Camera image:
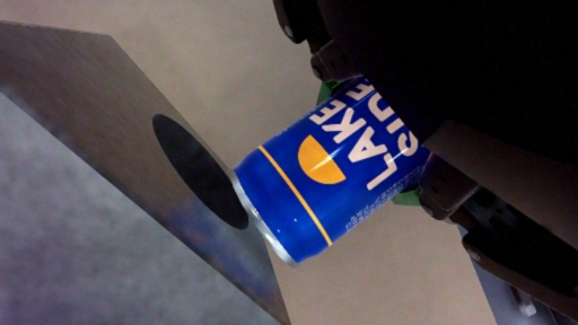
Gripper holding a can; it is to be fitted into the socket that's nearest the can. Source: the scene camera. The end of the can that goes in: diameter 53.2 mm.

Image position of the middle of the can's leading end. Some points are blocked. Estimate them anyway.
[258, 220]
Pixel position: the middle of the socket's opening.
[206, 171]
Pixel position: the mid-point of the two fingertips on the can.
[369, 140]
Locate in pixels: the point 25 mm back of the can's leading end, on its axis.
[303, 187]
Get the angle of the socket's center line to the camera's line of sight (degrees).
76
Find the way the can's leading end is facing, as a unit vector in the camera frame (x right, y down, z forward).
[-0.80, 0.58, -0.11]
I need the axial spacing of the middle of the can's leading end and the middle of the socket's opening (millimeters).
2.3
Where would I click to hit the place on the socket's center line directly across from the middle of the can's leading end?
[210, 167]
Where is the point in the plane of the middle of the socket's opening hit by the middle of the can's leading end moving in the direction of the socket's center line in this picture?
[254, 223]
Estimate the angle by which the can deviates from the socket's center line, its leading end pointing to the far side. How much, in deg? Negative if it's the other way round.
-6
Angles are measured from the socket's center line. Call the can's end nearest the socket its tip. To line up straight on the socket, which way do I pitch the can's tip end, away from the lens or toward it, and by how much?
Away from the lens, 6°
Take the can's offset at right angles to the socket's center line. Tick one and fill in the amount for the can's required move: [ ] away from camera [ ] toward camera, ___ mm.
Toward camera, 12.0 mm
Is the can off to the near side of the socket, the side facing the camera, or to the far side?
far
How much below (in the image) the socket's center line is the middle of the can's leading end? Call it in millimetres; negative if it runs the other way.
+29.5
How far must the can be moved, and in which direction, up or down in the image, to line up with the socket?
29.5 mm up
